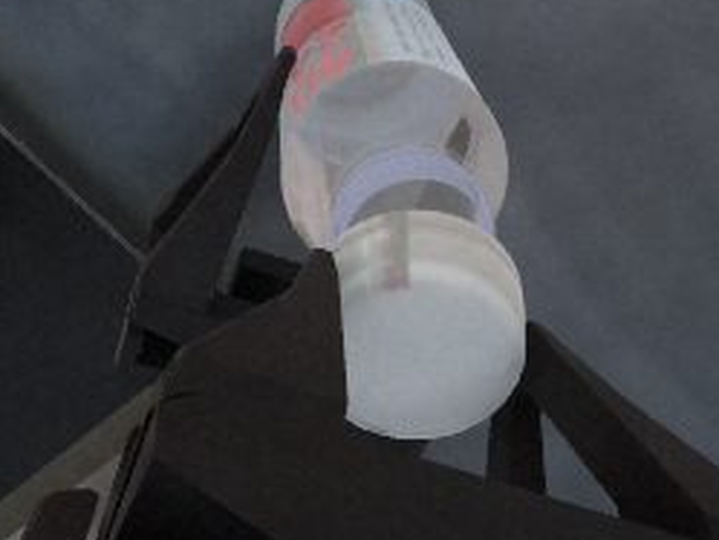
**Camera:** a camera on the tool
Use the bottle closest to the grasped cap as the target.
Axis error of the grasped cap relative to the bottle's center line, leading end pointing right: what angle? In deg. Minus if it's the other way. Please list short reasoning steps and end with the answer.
Leading end at (414, 299)
20 mm back along its center line: (416, 362)
If it were straight, that would be at (429, 352)
The difference has a component of 15.2 px left
At about 5.55 px/mm, that's 15.2 / 5.55 = 2.7 mm
Its back end leans asin(2.7 / 20) = 8° that way, so its leading end points right
=> 8
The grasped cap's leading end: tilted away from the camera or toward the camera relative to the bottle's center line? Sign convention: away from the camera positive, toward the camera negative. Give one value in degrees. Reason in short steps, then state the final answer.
If it were straight, the grasped cap would be seen about 30° from end-on
It's seen about 35° from end-on
Its back end leans 35 - 30 = 5° away from the camera, so its leading end points toward the camera
=> -5
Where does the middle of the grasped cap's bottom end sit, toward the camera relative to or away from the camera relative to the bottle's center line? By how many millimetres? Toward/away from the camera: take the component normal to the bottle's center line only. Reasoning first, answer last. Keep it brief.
Leading end at (414, 299), bottle at (416, 249)
Gap along the axis ≈ 22.3 mm
Pushed straight on, it lands at (401, 249)
Its miss has a component of 3.7 px toward the camera
Scale that way ≈ 4.12 px/mm
Offset = 3.7 / 4.12 = 0.9 mm
=> Toward, 0.9 mm
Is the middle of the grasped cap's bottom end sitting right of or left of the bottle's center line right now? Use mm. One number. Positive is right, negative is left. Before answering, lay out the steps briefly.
Leading end at (414, 299), bottle at (416, 249)
Gap along the axis ≈ 22.3 mm
Pushed straight on, it lands at (401, 249)
Its miss has a component of 14.6 px left
Scale that way ≈ 4.61 px/mm
Offset = 14.6 / 4.61 = 3.2 mm
=> -3.2
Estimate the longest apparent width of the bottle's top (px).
160 px
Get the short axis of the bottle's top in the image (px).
141 px
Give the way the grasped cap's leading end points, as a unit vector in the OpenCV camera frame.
[0.01, -0.60, 0.80]
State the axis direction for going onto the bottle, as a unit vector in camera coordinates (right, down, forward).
[-0.11, -0.50, 0.86]
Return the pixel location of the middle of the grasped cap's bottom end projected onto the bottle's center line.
(431, 298)
